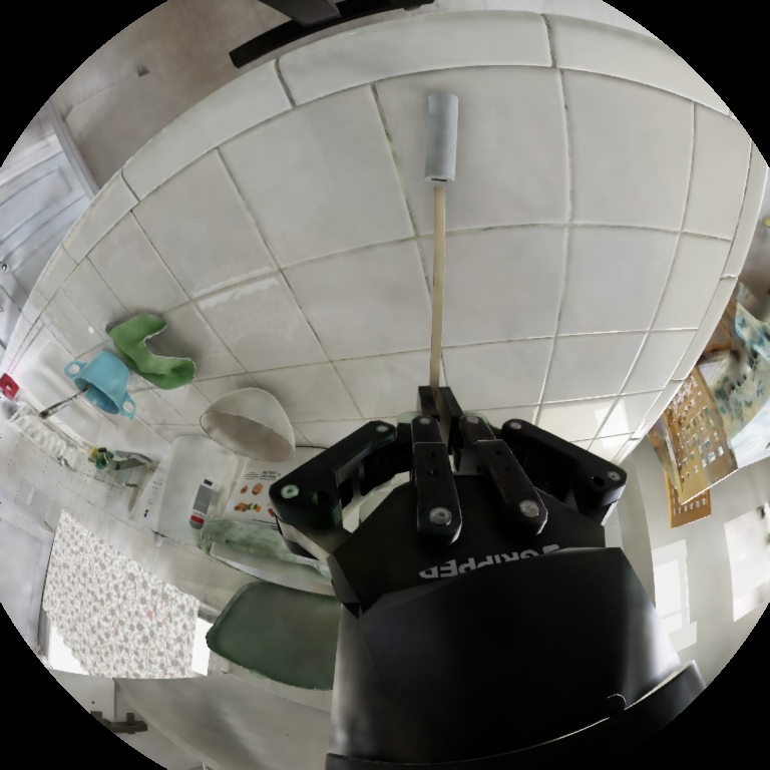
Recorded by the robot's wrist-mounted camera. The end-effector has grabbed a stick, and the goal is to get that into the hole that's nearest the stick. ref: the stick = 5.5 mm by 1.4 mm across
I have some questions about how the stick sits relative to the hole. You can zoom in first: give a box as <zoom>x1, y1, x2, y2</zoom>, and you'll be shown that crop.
<zoom>380, 140, 490, 250</zoom>
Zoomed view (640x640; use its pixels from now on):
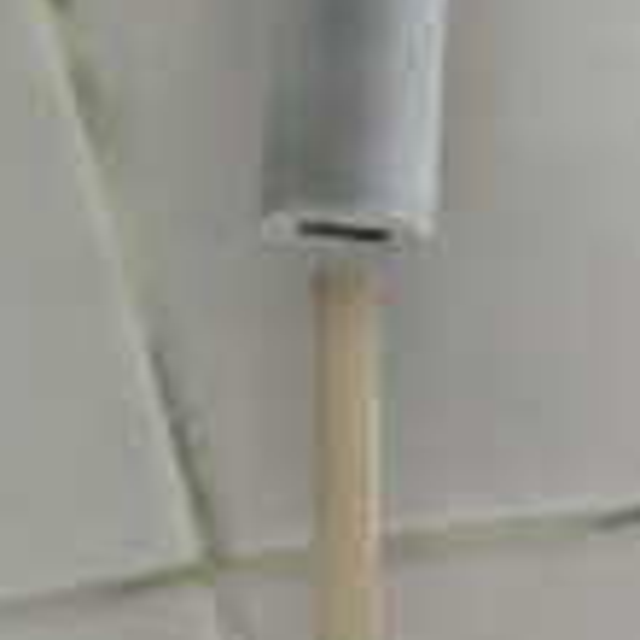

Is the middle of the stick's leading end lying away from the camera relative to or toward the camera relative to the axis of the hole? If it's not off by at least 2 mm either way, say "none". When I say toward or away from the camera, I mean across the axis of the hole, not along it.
away

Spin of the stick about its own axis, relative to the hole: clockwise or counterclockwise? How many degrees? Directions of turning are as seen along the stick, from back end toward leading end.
Unclear from this view: probably between 21.0° clockwise and 22.0° counterclockwise. I'd look again from closer, or from another side.

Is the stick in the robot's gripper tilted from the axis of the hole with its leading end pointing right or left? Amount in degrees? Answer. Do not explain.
left, 4.4°
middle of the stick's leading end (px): [343, 275]
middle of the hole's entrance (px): [343, 232]
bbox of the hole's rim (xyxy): [295, 220, 392, 243]
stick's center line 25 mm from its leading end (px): [344, 543]
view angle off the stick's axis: 73.4°
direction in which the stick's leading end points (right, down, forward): [0.00, -0.94, -0.35]
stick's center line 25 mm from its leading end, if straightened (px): [322, 543]
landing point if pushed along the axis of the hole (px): [345, 242]
